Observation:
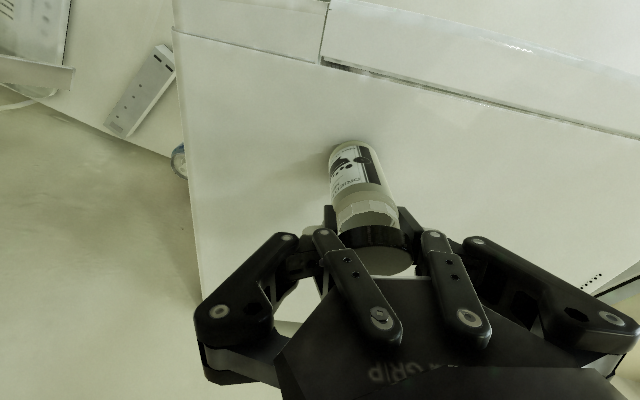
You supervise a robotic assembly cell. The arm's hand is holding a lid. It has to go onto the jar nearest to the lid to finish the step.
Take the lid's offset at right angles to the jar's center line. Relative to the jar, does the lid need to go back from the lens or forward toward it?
Forward toward the lens, 2.7 mm.
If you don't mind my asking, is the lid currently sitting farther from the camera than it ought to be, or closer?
farther
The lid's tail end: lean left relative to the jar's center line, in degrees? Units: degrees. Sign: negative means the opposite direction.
4.9
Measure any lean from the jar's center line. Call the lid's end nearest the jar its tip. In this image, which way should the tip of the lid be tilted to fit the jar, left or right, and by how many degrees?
Left, 4.9 degrees
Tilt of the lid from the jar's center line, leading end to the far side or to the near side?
near side
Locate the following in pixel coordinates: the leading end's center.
[370, 245]
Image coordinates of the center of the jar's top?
[367, 234]
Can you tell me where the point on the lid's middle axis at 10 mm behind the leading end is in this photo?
[372, 261]
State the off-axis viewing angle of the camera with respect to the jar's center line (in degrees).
45.9
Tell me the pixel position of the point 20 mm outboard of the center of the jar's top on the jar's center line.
[373, 261]
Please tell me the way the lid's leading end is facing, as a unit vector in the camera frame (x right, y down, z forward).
[0.02, -0.79, 0.61]
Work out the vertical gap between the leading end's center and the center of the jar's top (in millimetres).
6.2
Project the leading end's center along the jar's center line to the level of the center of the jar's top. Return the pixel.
[368, 237]
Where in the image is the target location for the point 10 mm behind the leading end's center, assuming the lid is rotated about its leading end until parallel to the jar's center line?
[373, 258]
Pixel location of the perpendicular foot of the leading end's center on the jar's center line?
[369, 241]
